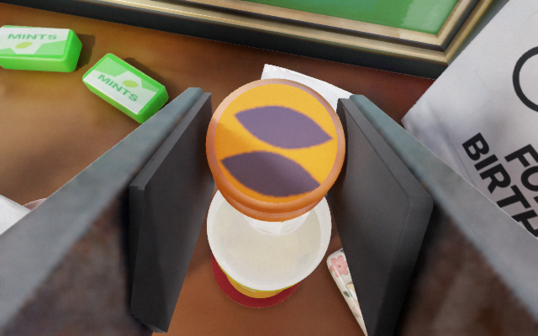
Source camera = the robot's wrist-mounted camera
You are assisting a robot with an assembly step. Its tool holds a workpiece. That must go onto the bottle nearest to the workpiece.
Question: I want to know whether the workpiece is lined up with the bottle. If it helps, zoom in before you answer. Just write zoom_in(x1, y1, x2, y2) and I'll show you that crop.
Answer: zoom_in(190, 70, 390, 270)
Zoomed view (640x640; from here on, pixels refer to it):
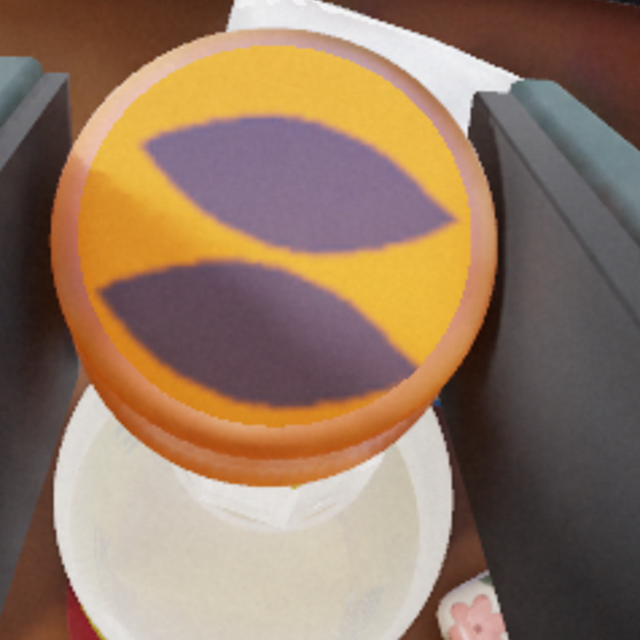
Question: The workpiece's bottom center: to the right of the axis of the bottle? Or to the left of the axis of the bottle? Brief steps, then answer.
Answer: Bottom at x=266, y=291, bottle at x=285, y=378
Gap along the axis ≈ 30.1 mm
Pushed straight on, it lands at x=247, y=390
Its miss has a component of 34.2 px to the left
Scale that way ≈ 8.71 px/mm
Offset = 34.2 / 8.71 = 3.9 mm
=> left
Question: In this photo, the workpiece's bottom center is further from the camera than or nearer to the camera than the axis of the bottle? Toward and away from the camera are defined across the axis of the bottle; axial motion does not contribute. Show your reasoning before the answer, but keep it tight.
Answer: Bottom at x=266, y=291, bottle at x=285, y=378
Gap along the axis ≈ 30.1 mm
Pushed straight on, it lands at x=247, y=390
Its miss has a component of 20.8 px nearer to the camera
Scale that way ≈ 8.32 px/mm
Offset = 20.8 / 8.32 = 2.5 mm
=> nearer
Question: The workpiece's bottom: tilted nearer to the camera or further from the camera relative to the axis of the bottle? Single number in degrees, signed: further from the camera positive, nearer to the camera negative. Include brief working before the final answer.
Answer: Bottom at x=266, y=291
10 mm back along its center line: x=270, y=263
If it were straight, that would be at x=276, y=242
The difference has a component of 20.5 px nearer to the camera
At about 11.67 px/mm, that's 20.5 / 11.67 = 1.8 mm
Its rear end leans asin(1.8 / 10) = 10° that way, so its bottom points further from the camera
=> 10
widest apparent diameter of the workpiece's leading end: 388 px
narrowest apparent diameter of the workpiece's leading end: 377 px
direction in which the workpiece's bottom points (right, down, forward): [-0.02, 0.19, 0.98]
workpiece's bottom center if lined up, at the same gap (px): x=316, y=276
